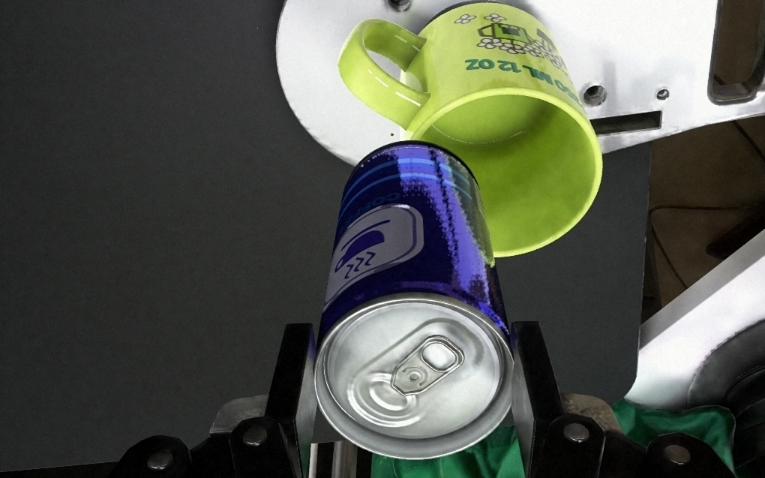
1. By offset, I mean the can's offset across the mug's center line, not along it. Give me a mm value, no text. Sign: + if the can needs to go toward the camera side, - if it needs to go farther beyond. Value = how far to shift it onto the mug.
-20
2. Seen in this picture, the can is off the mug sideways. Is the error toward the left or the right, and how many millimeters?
Toward the left, 36 mm
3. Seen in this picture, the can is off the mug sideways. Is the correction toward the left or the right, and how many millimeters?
Toward the right, 36 mm
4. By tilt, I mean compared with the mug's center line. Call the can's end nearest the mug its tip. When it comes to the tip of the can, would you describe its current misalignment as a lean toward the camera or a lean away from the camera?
Away
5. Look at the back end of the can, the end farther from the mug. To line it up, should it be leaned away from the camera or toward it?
Away
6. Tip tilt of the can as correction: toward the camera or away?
As correction, the tip should be tilted 10° toward the camera.
